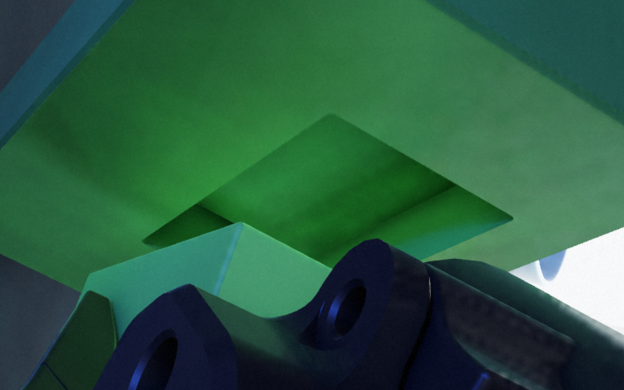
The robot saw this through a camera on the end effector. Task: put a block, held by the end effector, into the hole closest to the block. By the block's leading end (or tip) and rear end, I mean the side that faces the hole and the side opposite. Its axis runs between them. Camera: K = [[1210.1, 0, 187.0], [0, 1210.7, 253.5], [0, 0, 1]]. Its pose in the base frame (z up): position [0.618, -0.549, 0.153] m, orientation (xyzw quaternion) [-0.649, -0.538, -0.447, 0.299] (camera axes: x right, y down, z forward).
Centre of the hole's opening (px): (307, 231)
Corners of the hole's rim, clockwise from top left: (140, 241), (330, 111), (516, 218), (290, 317)
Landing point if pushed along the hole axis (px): (255, 204)
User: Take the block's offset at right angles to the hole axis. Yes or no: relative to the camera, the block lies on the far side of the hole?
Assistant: No
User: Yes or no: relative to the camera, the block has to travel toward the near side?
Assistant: No
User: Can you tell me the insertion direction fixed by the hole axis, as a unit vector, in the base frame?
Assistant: [-0.71, 0.70, 0.00]
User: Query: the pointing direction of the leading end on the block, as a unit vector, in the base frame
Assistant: [-0.78, 0.61, 0.10]
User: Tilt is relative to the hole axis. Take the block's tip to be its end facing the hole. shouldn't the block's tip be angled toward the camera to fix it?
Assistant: no
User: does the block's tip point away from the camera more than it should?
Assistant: no
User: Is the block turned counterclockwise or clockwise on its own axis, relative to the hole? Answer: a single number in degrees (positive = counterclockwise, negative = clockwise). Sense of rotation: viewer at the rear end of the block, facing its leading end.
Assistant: -1
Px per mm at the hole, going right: 6.0
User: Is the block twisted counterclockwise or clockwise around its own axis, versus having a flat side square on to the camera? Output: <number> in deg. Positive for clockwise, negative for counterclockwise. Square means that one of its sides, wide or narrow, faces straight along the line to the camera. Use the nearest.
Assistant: 22
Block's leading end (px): (229, 287)
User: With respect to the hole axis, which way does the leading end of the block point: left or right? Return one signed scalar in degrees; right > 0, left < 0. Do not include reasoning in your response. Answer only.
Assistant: 3
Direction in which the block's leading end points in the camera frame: [0.34, -0.90, 0.29]
